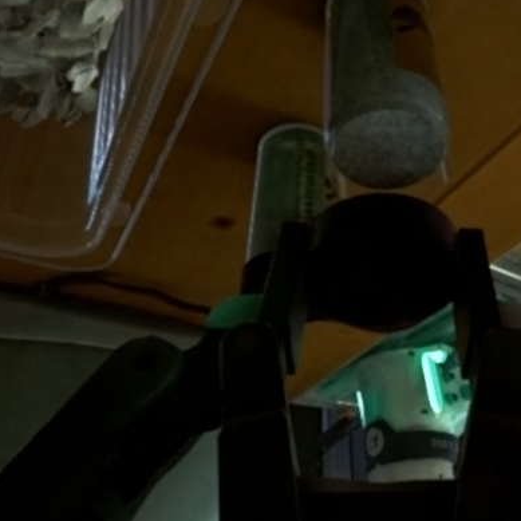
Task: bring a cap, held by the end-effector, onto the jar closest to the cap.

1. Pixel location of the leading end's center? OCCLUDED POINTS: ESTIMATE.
(380, 248)
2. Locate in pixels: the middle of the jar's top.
(388, 153)
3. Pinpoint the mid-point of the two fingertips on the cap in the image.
(382, 248)
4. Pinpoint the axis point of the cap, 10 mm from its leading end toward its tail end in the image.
(381, 276)
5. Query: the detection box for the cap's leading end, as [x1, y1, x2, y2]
[301, 191, 458, 293]
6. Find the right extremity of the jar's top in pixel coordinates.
(444, 149)
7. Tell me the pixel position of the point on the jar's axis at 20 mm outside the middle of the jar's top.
(392, 200)
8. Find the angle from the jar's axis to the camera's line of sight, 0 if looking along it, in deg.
46
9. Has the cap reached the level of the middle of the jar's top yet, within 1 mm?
no
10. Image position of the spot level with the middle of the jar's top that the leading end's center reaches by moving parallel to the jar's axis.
(375, 154)
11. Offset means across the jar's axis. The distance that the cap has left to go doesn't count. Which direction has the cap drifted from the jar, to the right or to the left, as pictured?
It has drifted to the left.
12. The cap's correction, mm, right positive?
4 mm
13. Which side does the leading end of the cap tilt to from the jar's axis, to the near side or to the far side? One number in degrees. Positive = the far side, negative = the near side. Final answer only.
6
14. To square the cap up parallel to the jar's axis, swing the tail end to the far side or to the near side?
far side
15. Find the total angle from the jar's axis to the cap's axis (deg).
6
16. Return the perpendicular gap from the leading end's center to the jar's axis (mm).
4
